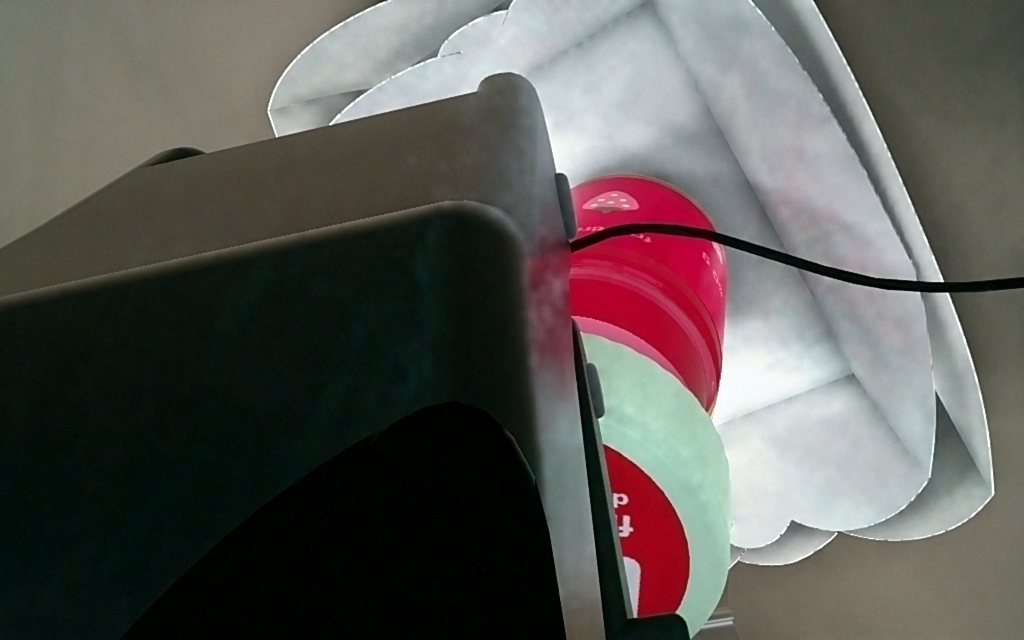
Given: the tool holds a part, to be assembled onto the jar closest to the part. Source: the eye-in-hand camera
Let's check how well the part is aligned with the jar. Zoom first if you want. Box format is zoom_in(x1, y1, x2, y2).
zoom_in(280, 60, 860, 640)
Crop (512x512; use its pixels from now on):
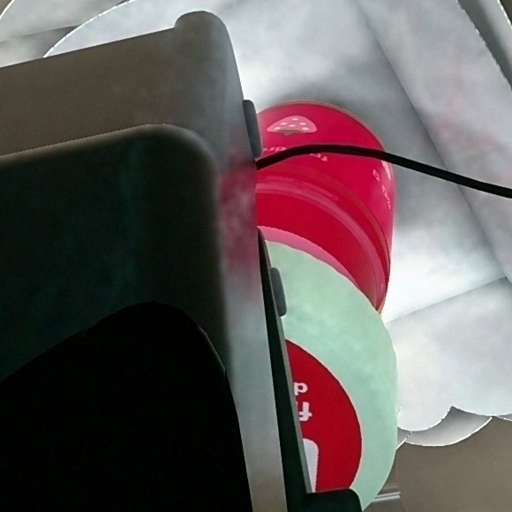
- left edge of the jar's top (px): [148, 290]
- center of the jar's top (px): [256, 328]

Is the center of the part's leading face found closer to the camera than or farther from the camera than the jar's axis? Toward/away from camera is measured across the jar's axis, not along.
closer

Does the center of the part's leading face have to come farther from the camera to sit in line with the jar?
yes
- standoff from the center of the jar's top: 17.4 mm
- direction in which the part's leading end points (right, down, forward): [0.22, -0.43, 0.87]
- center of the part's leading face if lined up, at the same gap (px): [238, 378]
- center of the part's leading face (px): [244, 368]

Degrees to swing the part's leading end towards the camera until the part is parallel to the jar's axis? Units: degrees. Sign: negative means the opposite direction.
0
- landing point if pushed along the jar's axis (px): [261, 319]
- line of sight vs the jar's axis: 34°
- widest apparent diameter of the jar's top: 231 px
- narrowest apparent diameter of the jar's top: 190 px
